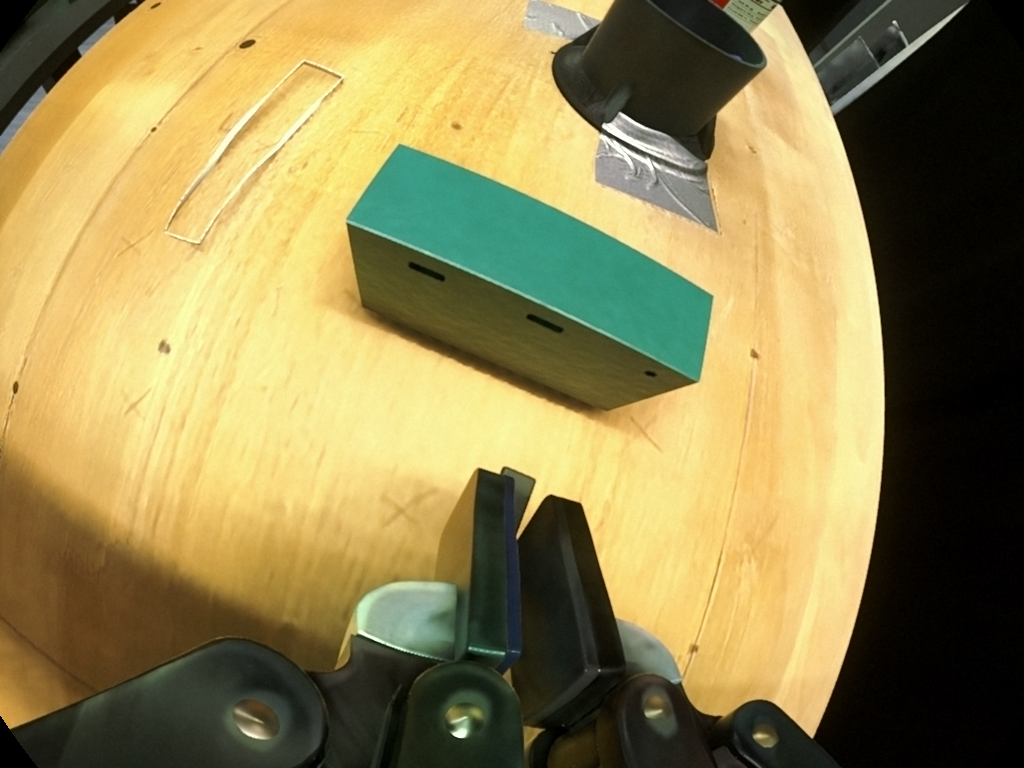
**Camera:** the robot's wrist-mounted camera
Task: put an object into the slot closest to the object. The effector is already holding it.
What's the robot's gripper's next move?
Roll the object 7 deg counterclockwise, as seen from its rear end. Shift the object 5.7 mm left and 2.3 mm away from the camera. Then guide it straight in.
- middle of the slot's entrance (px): [545, 323]
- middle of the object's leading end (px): [520, 471]
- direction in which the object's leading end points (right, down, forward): [0.34, -0.89, 0.29]
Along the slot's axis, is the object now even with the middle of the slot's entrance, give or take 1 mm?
no
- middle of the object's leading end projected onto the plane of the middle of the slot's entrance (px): [569, 327]
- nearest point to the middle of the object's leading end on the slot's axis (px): [494, 463]
